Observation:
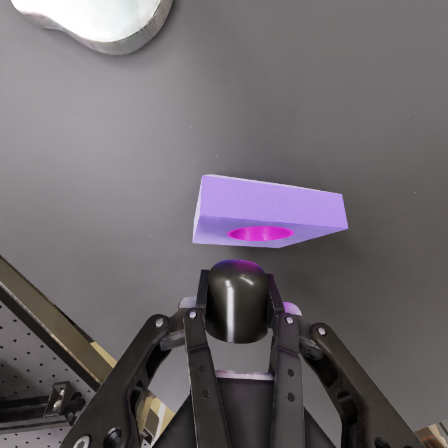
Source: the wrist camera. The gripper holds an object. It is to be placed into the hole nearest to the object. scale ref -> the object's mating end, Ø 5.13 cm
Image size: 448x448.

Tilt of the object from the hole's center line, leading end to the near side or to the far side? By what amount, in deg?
10.7° to the near side

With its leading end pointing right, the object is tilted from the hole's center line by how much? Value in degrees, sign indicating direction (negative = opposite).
3.0

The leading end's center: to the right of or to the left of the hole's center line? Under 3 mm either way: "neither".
Left

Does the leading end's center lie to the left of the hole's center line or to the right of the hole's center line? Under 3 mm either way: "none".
Left

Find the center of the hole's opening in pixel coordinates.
(259, 234)

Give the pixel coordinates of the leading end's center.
(237, 260)

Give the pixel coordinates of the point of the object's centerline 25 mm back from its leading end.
(236, 290)

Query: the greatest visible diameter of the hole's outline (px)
61

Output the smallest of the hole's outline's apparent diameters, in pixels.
13

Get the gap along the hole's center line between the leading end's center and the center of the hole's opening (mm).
22.4

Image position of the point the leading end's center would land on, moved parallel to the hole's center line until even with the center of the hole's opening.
(237, 234)
